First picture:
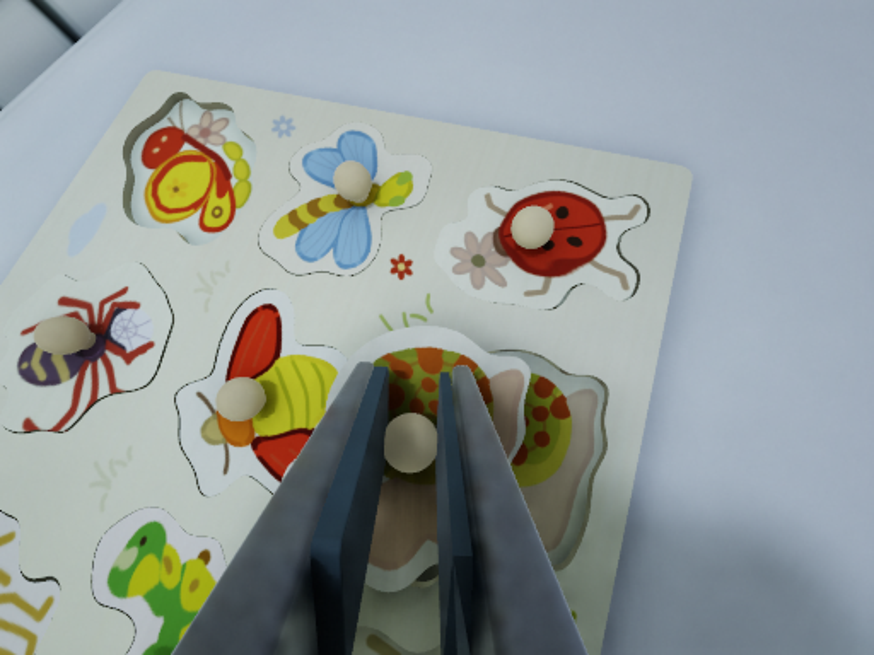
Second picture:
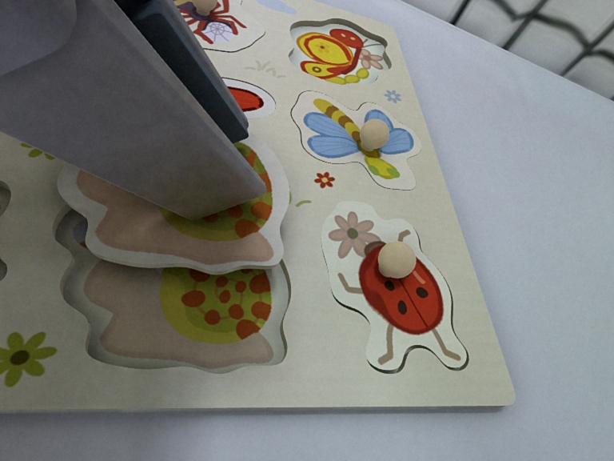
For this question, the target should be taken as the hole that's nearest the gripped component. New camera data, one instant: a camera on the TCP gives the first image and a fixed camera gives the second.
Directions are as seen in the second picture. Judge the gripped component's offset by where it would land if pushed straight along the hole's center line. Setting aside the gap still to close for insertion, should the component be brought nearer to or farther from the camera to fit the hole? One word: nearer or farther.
nearer

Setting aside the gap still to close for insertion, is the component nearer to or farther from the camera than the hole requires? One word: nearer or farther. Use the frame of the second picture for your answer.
farther

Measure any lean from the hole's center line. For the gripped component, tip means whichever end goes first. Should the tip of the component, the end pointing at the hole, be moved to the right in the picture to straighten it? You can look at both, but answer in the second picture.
No

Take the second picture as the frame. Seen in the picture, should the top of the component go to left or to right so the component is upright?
right

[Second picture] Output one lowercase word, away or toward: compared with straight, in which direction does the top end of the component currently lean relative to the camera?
toward

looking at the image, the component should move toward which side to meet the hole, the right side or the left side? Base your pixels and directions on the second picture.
the right side
